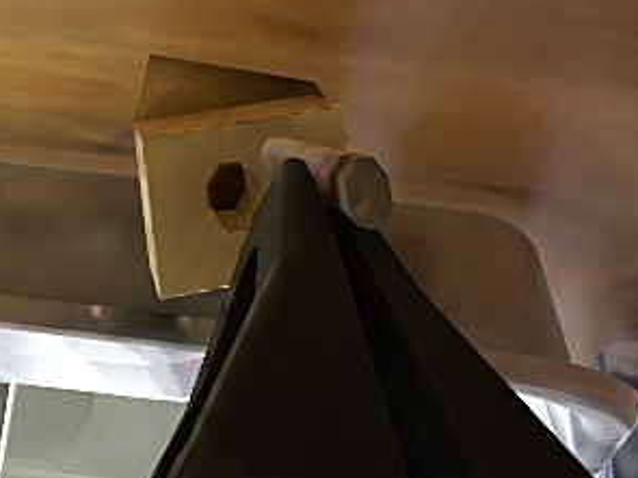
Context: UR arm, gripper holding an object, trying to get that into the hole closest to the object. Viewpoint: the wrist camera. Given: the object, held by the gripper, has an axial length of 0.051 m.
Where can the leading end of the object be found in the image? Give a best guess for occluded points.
(275, 162)

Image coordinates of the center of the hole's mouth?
(235, 196)

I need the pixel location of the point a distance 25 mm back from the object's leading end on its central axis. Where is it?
(316, 175)

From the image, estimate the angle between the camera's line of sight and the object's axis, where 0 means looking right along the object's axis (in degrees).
15 degrees

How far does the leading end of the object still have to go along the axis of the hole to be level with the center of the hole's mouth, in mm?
Can't tell exactly when looking along the axis: about 22 to 45 mm. A look from the side would settle it.

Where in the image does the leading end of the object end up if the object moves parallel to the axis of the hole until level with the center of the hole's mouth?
(242, 137)

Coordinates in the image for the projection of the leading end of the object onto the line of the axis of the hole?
(267, 235)

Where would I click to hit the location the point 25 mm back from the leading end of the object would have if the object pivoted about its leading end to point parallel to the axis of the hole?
(307, 186)

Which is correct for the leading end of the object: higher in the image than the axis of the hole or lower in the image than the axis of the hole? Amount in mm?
Higher, 12.6 mm

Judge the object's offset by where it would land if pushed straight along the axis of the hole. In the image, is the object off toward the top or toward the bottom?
Top

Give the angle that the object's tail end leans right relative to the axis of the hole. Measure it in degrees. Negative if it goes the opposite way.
+3

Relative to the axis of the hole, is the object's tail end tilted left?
No

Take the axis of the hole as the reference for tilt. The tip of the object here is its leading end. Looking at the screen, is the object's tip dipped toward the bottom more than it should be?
Yes

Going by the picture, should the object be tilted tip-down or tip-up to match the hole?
tip-up
